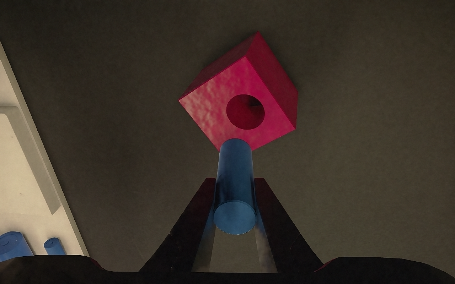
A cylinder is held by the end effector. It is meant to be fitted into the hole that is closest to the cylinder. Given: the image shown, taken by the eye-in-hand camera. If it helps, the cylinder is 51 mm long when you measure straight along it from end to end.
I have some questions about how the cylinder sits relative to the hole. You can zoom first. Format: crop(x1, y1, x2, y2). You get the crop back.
crop(120, 44, 360, 284)
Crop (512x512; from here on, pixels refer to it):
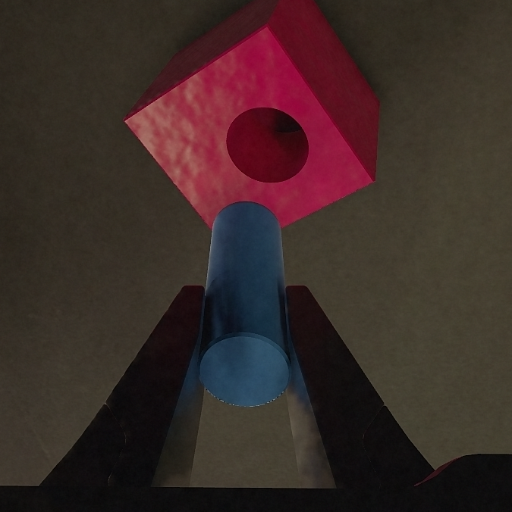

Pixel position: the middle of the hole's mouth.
(267,146)

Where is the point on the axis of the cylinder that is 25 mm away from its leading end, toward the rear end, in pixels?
(245,289)

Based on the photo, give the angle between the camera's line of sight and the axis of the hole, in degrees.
28°

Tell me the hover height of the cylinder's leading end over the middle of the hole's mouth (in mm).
19.9 mm

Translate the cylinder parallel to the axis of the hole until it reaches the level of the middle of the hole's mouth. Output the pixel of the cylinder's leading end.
(260,189)

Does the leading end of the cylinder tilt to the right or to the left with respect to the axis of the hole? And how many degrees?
Left, 8°

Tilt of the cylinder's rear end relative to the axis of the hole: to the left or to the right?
Right

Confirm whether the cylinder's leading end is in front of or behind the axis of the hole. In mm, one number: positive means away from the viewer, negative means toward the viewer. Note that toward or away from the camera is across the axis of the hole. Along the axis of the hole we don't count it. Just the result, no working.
12.7

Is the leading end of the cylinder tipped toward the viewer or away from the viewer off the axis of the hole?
Away
